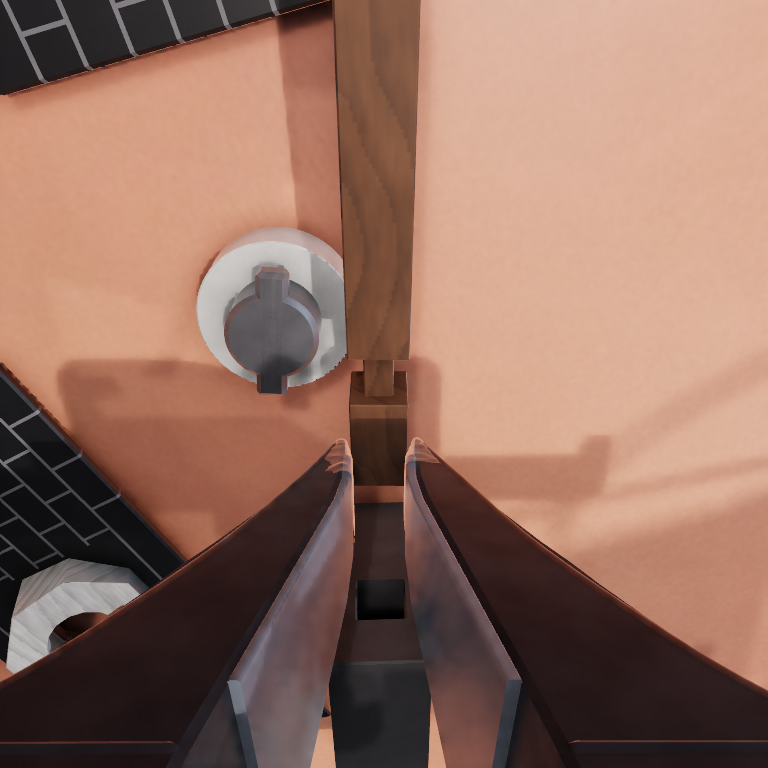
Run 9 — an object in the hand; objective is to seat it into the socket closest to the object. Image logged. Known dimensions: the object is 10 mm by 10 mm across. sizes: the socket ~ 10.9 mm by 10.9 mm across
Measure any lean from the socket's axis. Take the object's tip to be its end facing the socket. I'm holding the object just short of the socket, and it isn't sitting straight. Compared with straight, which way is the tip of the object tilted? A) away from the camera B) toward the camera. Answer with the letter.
A
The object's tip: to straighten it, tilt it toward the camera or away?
Toward, by 7°.
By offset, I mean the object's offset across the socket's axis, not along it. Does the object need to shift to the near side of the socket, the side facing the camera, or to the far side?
near
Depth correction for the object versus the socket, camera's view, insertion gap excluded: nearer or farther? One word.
nearer
